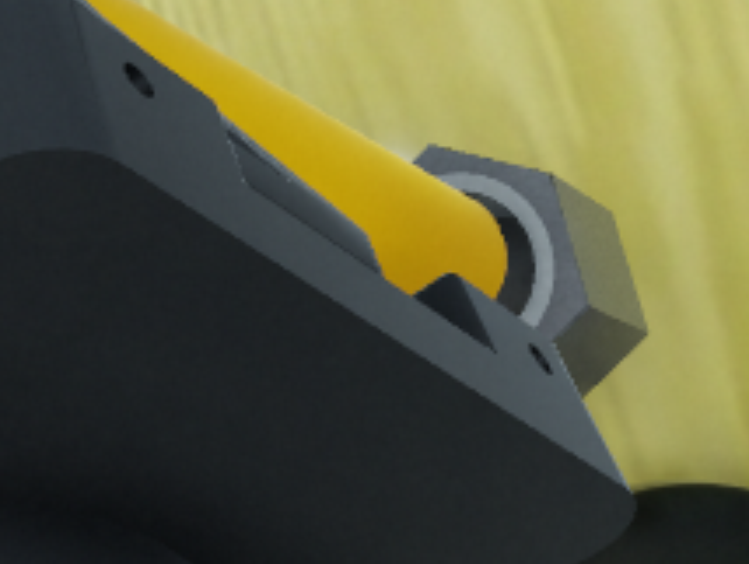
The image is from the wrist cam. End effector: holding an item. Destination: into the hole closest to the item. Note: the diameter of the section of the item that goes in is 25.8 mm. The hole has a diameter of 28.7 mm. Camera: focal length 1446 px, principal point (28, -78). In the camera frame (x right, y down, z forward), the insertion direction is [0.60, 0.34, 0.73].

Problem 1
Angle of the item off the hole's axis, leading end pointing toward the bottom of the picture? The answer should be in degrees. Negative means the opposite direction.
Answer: 0

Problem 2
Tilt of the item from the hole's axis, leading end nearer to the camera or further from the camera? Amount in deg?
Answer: Nearer, 7°

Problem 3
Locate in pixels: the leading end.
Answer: (450, 262)

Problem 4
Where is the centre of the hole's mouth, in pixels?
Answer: (458, 266)

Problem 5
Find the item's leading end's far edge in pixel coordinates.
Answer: (399, 240)

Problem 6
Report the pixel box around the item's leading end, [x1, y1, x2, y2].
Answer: [394, 200, 509, 326]

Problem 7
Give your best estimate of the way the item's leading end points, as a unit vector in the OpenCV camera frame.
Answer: [0.68, 0.37, 0.64]

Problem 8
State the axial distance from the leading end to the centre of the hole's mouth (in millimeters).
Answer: 3.5 mm

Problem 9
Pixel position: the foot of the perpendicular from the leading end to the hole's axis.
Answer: (451, 263)

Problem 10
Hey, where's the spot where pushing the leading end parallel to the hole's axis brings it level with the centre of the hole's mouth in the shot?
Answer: (457, 265)
